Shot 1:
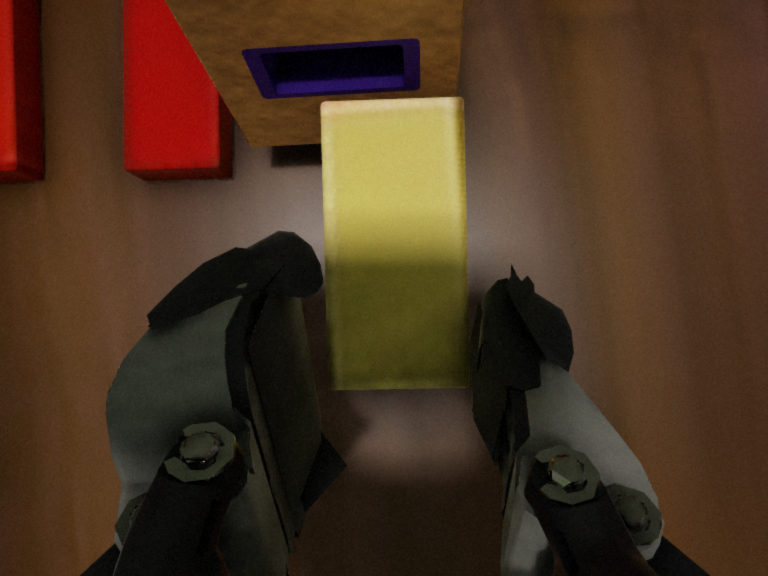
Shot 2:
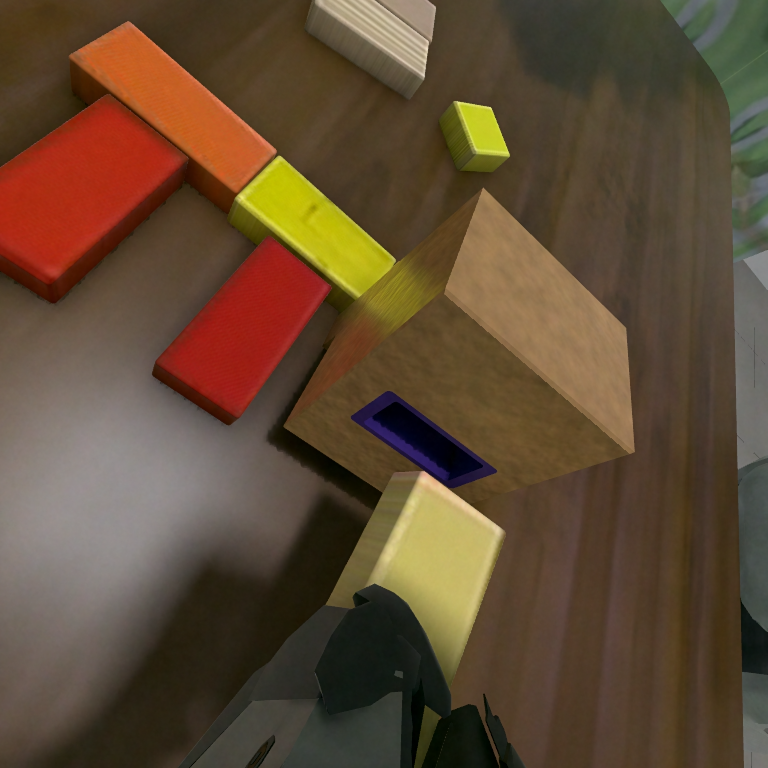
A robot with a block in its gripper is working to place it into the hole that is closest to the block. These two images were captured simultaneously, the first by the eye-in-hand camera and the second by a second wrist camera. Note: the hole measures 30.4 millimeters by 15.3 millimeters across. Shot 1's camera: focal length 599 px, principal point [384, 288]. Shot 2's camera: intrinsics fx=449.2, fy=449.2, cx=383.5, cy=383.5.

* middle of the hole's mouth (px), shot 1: [335, 70]
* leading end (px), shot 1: [392, 107]
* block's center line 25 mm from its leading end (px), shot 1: [395, 223]
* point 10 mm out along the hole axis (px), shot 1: [335, 111]
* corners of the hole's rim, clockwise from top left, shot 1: [258, 53], [402, 44], [405, 86], [276, 94]
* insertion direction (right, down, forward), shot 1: [-0.03, -0.97, 0.25]
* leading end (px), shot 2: [450, 501]
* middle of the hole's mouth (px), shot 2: [423, 444]
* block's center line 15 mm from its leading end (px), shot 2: [425, 556]
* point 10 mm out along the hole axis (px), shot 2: [413, 476]
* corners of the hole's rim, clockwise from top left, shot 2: [362, 422], [396, 400], [484, 466], [446, 481]
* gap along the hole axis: 0.0100 m
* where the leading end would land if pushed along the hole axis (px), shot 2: [457, 468]
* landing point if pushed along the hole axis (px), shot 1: [391, 66]

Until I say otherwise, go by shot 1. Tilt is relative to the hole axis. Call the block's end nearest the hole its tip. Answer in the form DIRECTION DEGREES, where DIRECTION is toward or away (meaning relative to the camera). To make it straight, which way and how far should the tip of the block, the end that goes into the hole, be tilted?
away 16

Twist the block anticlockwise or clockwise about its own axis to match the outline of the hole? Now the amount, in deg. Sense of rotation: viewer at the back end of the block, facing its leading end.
1° anticlockwise

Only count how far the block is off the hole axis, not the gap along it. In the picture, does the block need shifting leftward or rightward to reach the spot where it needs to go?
It needs shifting leftward.

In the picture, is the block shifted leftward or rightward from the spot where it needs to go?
It's shifted rightward.

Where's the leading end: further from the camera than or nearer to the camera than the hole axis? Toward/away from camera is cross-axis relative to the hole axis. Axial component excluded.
nearer

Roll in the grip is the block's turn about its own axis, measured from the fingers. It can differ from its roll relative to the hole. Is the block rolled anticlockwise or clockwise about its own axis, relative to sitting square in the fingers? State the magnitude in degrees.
0°

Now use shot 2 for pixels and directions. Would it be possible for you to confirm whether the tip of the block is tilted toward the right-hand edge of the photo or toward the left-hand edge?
It is tilted toward the right-hand edge.

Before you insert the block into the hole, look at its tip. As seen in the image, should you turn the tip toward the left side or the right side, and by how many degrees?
The left side, 9 degrees
